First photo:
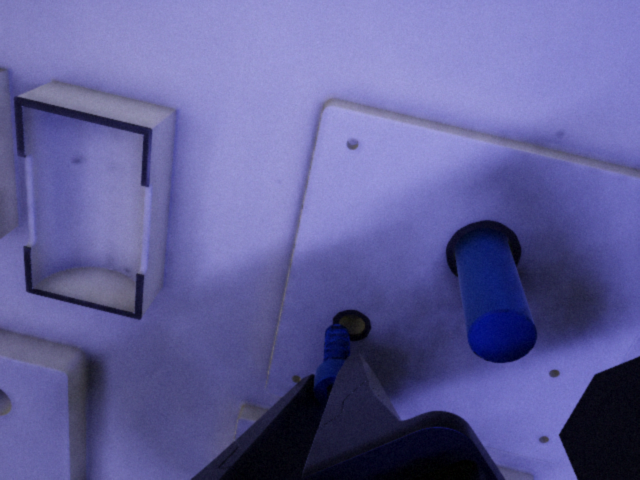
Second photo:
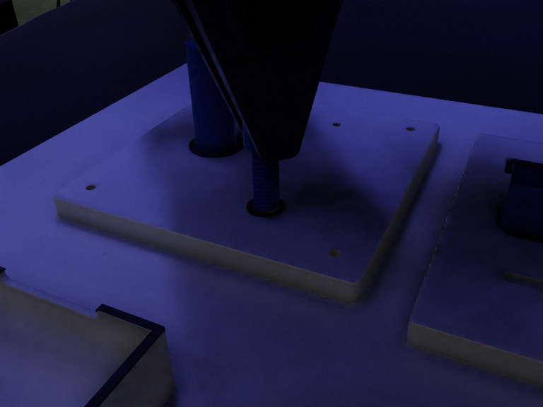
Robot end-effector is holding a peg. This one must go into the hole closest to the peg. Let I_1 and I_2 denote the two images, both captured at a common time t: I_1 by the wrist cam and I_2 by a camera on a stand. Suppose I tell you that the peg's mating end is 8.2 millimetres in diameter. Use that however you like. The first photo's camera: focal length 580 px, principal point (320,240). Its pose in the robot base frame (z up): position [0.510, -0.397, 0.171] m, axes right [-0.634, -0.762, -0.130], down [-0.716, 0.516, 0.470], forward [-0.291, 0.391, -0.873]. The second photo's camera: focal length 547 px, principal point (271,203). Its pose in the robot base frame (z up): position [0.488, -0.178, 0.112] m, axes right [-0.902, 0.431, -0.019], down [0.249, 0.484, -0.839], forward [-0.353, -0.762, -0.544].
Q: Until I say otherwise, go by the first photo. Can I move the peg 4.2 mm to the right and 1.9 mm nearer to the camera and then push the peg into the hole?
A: Not yet. Tilt the peg's rear end 4.9° to the left, pivoting on its leading end. Then make that move, and guide it straight in.
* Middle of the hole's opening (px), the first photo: (351,325)
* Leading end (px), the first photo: (337,334)
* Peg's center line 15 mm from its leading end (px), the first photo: (336,363)
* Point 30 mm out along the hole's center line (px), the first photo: (343,387)
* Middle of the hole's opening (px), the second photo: (265,206)
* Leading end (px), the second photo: (266,205)
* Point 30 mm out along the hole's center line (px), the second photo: (263,121)
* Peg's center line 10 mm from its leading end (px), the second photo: (265,176)
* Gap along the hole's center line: 3.4 mm
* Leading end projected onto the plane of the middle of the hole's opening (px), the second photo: (266,214)
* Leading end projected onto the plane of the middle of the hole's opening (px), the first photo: (338,328)
